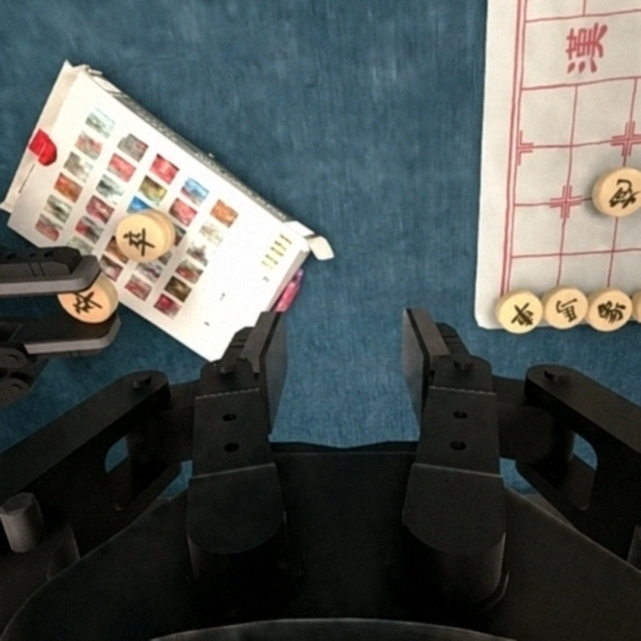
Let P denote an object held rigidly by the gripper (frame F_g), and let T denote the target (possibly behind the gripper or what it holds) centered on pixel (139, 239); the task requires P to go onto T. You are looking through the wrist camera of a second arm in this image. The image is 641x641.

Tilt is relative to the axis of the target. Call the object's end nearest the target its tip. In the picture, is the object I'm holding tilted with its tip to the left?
No
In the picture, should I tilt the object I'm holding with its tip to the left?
Yes
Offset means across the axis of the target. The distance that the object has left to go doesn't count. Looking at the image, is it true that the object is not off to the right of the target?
Yes
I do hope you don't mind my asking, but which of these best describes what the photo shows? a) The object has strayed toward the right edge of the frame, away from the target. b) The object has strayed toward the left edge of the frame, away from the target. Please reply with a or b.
b
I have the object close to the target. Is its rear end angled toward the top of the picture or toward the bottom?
Bottom
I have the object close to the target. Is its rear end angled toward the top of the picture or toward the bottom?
Bottom
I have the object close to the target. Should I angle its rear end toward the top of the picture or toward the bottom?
Top
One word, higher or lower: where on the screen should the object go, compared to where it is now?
higher
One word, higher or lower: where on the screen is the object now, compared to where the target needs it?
lower
